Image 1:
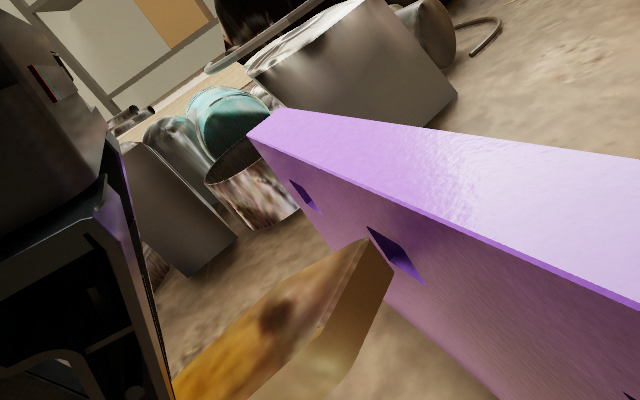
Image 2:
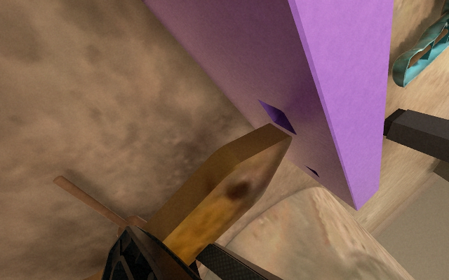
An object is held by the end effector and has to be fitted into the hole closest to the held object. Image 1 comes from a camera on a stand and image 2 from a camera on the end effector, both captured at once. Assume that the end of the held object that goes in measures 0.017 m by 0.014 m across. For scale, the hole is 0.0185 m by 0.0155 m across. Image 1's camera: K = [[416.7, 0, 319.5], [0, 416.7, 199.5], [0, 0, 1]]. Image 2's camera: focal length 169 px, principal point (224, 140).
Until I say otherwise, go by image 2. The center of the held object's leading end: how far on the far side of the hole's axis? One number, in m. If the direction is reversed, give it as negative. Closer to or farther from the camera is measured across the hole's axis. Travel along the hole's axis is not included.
-0.0017
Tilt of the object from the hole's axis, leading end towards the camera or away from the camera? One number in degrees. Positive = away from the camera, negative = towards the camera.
-2
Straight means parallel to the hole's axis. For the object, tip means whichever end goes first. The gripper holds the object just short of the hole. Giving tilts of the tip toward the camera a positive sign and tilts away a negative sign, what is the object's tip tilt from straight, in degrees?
+2°
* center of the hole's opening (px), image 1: (394, 254)
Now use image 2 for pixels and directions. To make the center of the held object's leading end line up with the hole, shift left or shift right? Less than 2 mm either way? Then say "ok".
left
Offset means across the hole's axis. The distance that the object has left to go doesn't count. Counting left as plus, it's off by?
-4.9 mm
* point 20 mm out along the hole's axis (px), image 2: (247, 151)
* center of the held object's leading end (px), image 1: (380, 252)
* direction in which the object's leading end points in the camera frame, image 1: [0.73, -0.66, 0.15]
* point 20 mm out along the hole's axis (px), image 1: (340, 304)
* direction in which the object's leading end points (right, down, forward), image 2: [0.68, -0.73, -0.08]
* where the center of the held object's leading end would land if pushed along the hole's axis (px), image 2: (287, 124)
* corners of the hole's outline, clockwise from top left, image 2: (257, 99), (283, 111), (297, 135), (273, 122)
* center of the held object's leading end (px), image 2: (281, 130)
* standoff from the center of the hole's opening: 0.0034 m
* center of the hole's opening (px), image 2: (277, 117)
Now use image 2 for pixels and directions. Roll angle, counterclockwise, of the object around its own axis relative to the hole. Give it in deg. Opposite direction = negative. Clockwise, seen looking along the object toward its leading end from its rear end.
1
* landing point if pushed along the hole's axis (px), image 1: (390, 244)
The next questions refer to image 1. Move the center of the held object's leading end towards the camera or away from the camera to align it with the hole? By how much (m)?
0.0044 m away
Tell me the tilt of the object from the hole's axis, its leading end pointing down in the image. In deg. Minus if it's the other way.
-2
